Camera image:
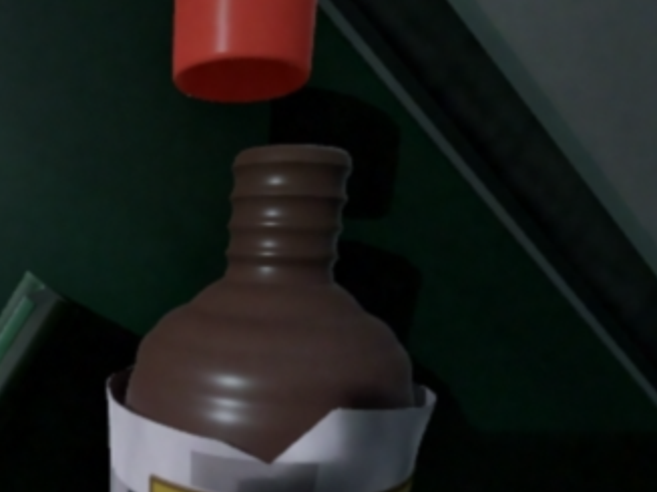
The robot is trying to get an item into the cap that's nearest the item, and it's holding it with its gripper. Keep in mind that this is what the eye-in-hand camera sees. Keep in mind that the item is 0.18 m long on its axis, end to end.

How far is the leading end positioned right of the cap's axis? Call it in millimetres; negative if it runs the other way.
11.6
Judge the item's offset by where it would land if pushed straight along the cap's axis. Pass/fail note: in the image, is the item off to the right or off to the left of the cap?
Off to the right
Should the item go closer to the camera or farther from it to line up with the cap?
Farther
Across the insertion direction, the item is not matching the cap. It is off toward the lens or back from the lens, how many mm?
Toward the lens, 3.8 mm.
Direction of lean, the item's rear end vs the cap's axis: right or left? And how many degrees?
left, 1°
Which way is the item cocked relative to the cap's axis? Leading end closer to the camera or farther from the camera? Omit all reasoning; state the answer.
closer
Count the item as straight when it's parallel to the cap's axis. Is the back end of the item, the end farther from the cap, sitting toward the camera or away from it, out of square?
Away from it
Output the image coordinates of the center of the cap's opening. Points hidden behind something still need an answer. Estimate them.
(240, 82)
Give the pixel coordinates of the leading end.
(292, 154)
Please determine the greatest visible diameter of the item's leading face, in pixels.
117 px
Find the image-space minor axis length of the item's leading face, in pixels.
20 px
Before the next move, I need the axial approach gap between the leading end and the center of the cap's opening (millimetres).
13.4 mm
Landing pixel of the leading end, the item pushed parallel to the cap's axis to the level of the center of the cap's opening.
(300, 72)
